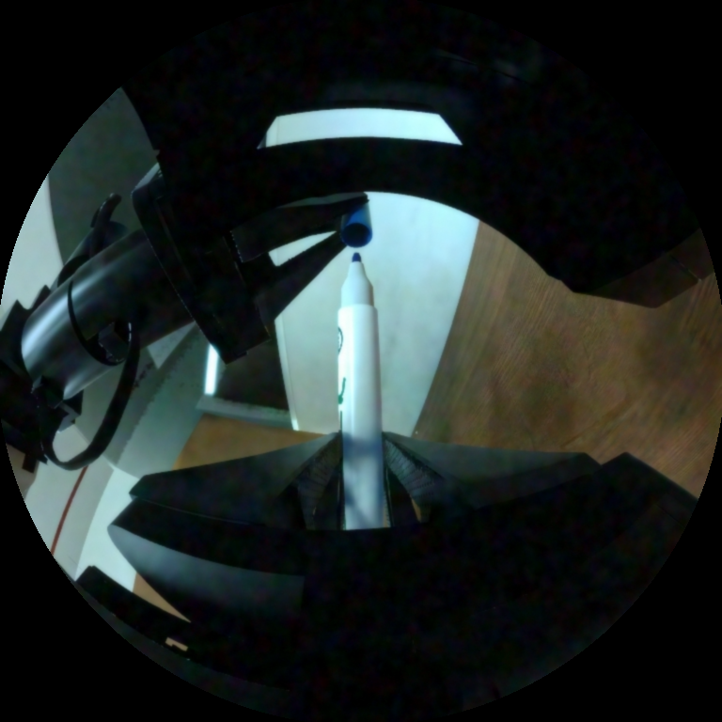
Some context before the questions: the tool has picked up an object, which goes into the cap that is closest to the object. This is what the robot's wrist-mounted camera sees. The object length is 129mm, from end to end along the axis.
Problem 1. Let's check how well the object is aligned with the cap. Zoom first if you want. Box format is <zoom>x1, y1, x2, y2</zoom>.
<zoom>290, 190, 420, 320</zoom>
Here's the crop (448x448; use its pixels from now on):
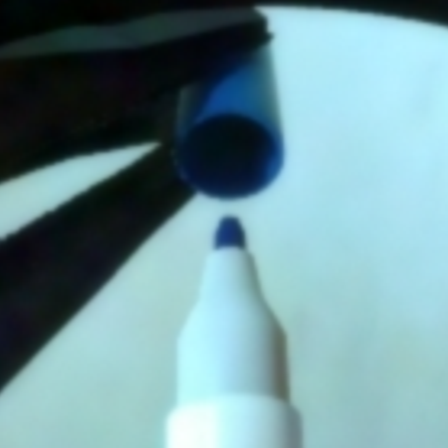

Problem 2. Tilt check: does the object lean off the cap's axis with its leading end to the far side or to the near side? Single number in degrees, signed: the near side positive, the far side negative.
22

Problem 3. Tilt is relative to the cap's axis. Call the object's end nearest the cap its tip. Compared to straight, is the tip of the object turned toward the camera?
Yes

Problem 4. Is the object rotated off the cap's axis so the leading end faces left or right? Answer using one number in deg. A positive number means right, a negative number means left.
-1

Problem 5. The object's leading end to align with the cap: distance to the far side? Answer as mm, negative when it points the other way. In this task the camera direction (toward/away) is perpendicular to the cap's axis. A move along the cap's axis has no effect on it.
-0.6
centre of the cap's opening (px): [229, 155]
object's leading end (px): [229, 216]
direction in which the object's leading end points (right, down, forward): [-0.03, -0.99, 0.16]
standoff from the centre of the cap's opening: 14.5 mm
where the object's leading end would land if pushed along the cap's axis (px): [230, 159]
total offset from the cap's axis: 0.6 mm
